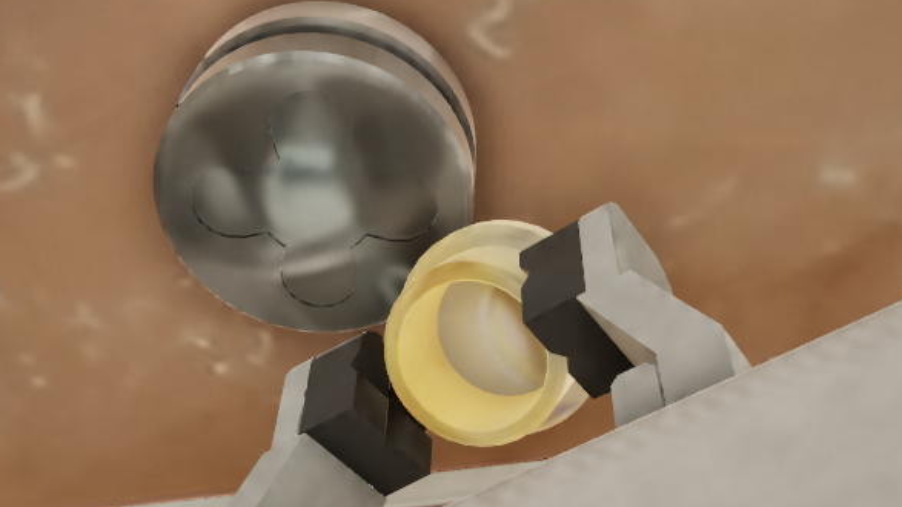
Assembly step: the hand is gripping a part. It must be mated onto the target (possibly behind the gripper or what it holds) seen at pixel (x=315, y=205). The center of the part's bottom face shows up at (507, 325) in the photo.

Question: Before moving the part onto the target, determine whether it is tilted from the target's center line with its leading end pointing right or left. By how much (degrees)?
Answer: right, 20.3°
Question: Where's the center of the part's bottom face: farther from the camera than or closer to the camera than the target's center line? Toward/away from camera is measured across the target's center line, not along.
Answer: farther
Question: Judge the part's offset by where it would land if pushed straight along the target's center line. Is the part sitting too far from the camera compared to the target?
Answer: Yes
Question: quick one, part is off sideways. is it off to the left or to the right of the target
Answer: to the right
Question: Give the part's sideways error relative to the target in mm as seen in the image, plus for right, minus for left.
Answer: +31.6 mm
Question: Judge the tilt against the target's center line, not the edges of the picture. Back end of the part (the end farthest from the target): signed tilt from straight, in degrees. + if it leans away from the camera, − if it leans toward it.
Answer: -16.5°
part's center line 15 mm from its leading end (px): (477, 351)
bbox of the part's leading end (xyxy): [407, 220, 611, 426]
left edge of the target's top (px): (150, 189)
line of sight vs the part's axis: 22.0°
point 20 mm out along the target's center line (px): (297, 270)
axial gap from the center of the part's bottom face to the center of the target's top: 1.11 cm
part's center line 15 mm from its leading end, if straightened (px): (510, 382)
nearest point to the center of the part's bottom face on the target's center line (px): (305, 239)
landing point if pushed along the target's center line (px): (504, 288)
